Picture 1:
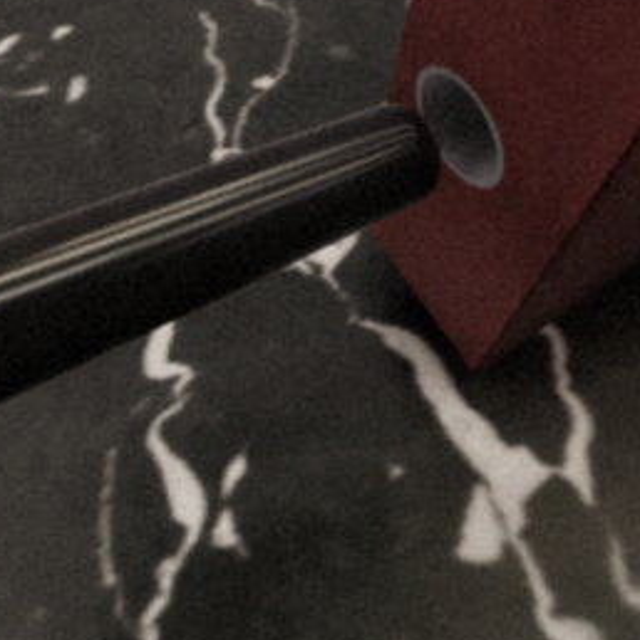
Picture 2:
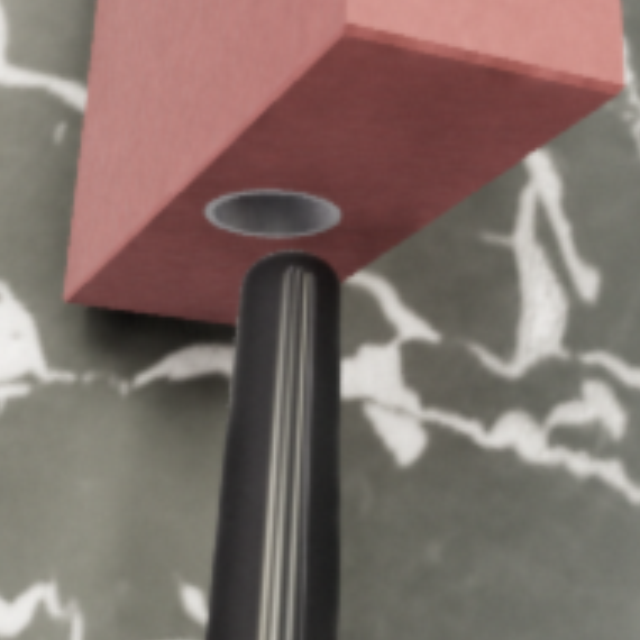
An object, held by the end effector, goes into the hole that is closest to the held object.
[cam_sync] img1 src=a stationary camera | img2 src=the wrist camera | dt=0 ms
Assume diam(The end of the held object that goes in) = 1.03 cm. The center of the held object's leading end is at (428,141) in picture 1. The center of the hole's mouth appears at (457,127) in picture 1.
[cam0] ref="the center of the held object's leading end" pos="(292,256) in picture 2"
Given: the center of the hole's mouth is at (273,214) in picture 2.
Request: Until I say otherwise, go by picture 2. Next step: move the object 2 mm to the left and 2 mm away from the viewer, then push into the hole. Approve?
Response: No. Swing the object's tail end 7° away from the viewer, pivoting on its leading end. Then make that move, and push it straight in.
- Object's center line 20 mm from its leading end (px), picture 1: (222,227)
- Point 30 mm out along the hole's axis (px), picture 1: (164,287)
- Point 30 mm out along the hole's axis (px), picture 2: (255,554)
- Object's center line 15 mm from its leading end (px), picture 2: (285,417)
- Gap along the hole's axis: 5 mm
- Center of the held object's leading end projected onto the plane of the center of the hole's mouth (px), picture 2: (295,206)
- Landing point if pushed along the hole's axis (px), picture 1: (470,118)
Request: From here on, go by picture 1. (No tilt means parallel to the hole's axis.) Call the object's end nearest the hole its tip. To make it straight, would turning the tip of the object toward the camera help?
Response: Yes
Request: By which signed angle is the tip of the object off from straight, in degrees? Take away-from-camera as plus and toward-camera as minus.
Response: +5°
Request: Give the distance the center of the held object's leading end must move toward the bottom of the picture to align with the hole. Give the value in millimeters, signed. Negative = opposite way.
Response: 0
